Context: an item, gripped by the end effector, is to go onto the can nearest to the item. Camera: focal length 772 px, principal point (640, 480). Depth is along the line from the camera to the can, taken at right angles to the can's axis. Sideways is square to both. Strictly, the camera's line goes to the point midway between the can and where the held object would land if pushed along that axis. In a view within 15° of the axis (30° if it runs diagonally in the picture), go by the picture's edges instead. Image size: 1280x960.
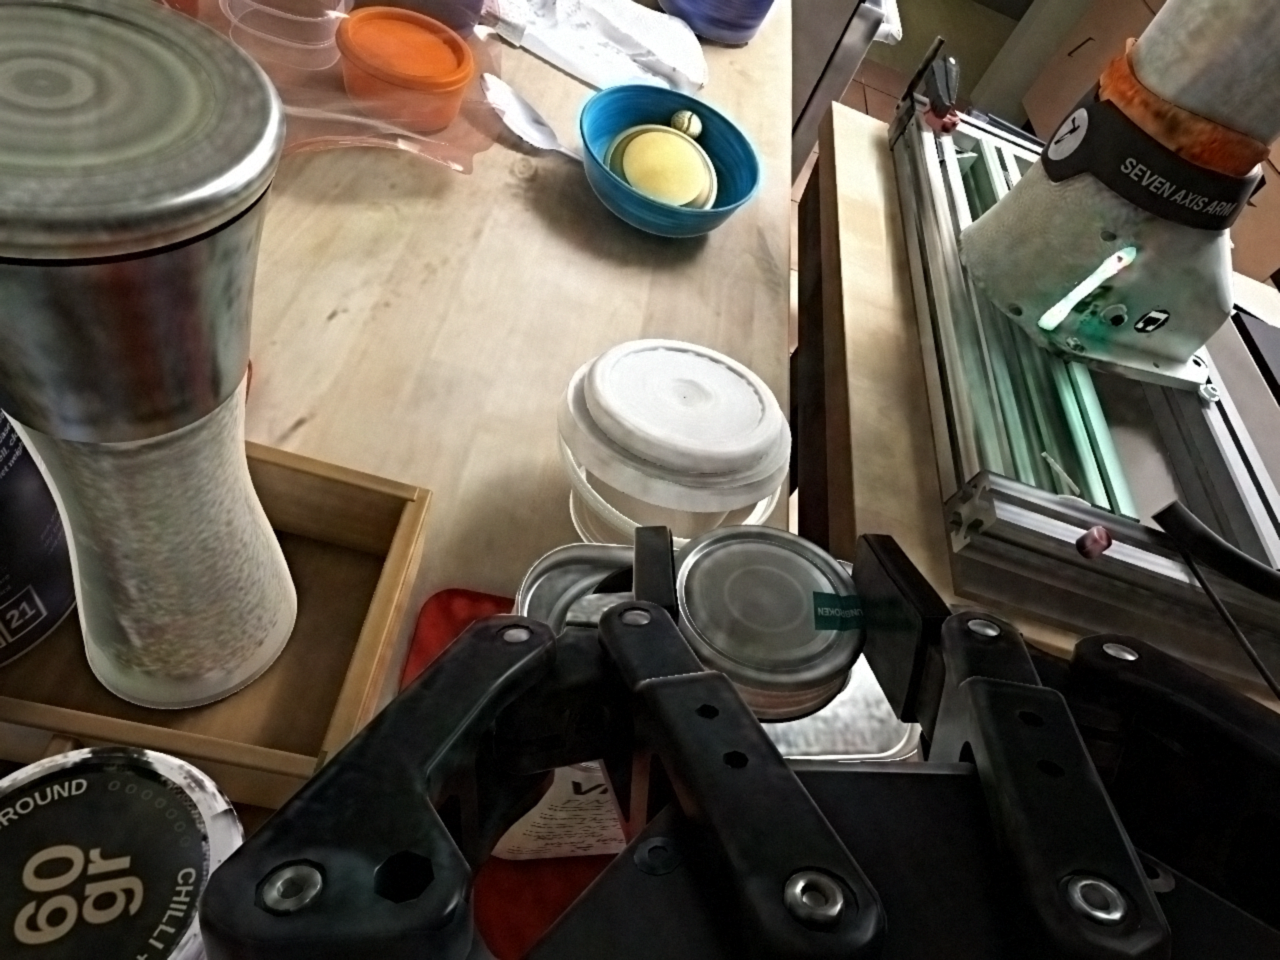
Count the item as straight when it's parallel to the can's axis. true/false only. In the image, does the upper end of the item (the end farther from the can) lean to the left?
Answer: true
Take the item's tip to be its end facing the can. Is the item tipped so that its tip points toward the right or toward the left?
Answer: Its tip points toward the right.
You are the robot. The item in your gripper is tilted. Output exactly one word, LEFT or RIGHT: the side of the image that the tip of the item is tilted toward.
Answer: RIGHT
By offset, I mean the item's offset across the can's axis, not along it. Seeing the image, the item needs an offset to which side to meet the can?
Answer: The left
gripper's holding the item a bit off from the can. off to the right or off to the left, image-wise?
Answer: to the right
